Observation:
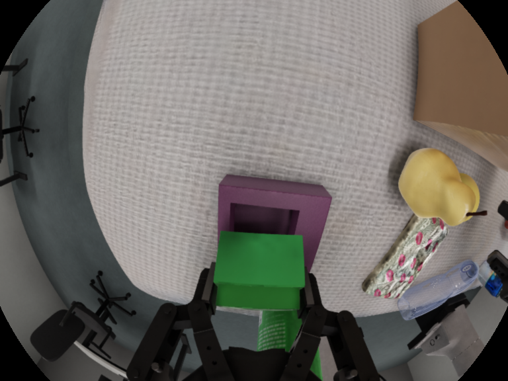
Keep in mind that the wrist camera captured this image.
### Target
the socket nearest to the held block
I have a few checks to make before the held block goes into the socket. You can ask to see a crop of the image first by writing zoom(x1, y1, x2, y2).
zoom(180, 150, 370, 340)
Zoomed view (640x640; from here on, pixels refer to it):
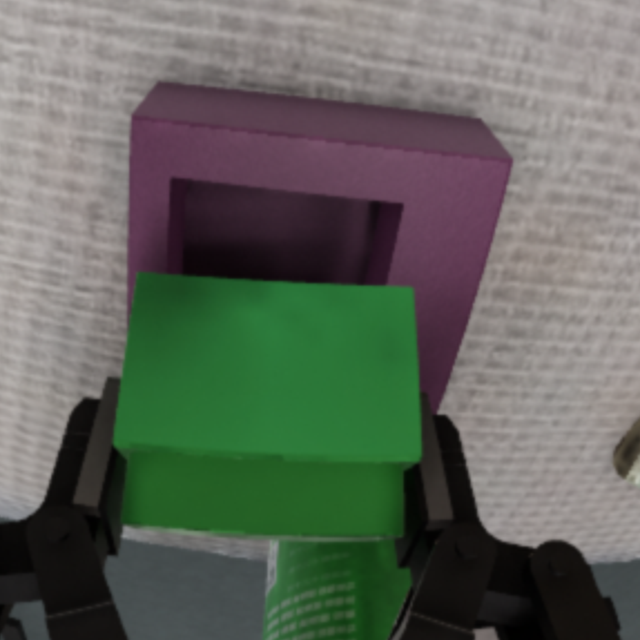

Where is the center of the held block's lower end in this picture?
[269, 328]

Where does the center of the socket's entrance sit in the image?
[275, 286]

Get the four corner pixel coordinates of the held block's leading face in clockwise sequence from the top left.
[136, 271], [414, 286], [365, 366], [161, 355]

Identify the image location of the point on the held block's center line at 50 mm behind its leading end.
[259, 525]

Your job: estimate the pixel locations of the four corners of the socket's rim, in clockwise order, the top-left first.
[170, 176], [404, 203], [364, 375], [163, 352]

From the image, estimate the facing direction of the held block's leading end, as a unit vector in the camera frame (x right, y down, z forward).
[0.06, -0.79, 0.61]

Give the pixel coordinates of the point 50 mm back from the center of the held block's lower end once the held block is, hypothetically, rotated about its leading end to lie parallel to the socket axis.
[256, 478]

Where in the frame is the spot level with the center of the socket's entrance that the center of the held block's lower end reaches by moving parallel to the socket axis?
[272, 285]

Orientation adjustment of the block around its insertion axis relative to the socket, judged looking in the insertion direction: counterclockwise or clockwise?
clockwise

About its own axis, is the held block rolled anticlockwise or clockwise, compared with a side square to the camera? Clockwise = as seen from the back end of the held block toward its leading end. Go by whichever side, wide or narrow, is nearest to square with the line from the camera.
clockwise

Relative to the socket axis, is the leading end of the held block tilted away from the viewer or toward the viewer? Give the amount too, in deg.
toward, 32°

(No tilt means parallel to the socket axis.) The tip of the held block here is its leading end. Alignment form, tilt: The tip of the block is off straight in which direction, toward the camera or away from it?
The tip is off straight by 32° toward the camera.
